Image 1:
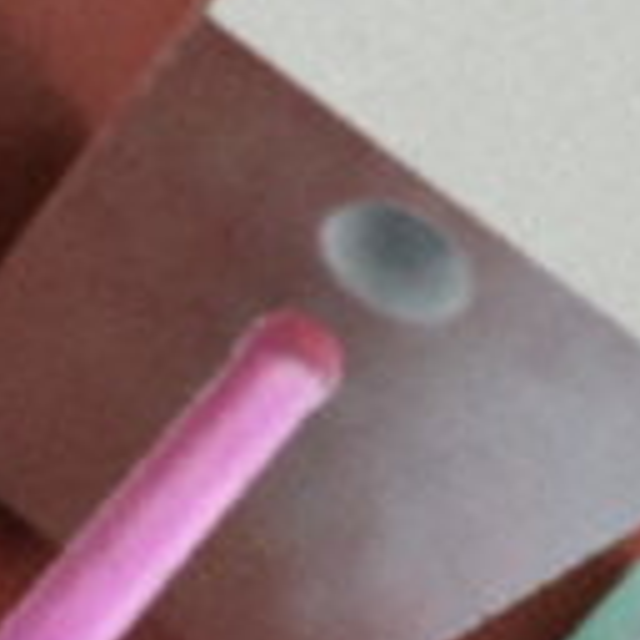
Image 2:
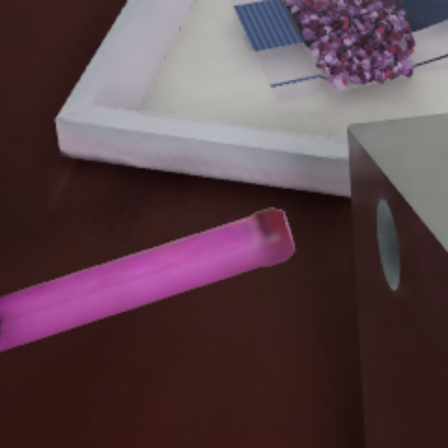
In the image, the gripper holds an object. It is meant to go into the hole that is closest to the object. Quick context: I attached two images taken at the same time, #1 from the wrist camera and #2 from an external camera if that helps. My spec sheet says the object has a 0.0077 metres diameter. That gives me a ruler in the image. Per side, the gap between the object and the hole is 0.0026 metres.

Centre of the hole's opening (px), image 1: [394, 262]
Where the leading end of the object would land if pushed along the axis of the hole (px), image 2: [381, 217]
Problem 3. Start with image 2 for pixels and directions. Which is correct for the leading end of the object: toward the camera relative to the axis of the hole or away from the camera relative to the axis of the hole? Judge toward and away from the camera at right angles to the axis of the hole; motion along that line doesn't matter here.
Away
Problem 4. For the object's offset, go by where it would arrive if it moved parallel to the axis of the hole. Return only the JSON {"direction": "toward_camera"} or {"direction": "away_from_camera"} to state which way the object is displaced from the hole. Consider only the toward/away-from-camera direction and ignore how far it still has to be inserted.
{"direction": "away_from_camera"}
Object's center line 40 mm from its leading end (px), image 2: [9, 321]
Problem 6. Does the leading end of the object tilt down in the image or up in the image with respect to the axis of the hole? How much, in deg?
Up, 10 degrees
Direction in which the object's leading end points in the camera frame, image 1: [0.65, -0.70, 0.31]
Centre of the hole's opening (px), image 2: [387, 244]
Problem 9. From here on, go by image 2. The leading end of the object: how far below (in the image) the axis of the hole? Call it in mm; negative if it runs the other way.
-3.9
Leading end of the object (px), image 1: [309, 337]
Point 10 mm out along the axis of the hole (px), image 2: [318, 254]
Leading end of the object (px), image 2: [289, 230]
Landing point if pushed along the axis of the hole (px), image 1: [379, 223]
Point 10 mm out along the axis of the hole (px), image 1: [343, 346]
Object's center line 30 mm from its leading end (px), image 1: [71, 617]
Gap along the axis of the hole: 13.4 mm
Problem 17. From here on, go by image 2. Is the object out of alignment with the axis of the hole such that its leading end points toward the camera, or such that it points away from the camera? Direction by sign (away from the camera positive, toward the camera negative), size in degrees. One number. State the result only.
-11
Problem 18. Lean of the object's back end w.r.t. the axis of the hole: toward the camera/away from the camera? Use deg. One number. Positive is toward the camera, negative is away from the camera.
-11
